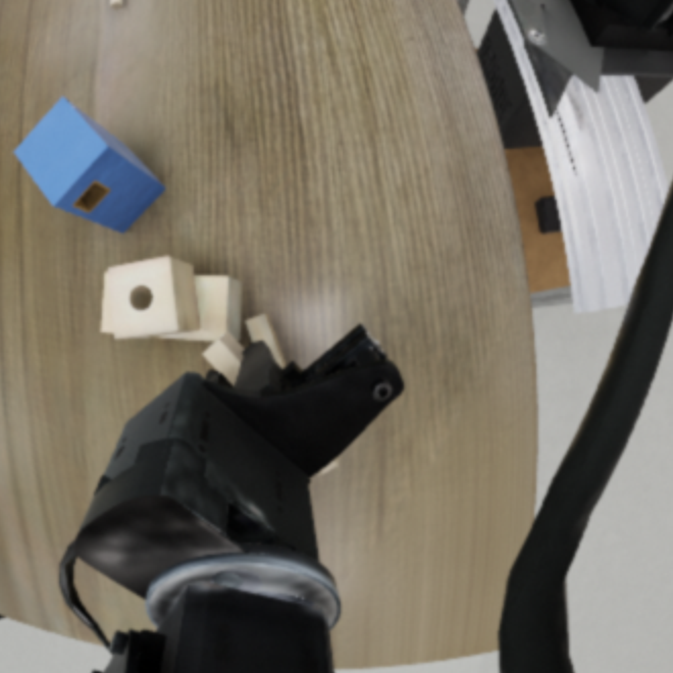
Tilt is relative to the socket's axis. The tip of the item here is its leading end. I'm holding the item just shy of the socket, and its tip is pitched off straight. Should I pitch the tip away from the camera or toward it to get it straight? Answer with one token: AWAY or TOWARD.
AWAY
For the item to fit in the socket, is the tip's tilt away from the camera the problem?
No
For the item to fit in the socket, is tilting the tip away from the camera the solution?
Yes
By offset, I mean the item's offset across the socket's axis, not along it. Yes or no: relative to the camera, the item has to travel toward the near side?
No
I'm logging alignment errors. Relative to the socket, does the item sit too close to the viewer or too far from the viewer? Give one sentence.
It sits too close to the viewer.
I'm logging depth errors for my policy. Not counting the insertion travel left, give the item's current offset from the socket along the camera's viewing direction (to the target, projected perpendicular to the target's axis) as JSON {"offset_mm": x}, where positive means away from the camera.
{"offset_mm": -7}
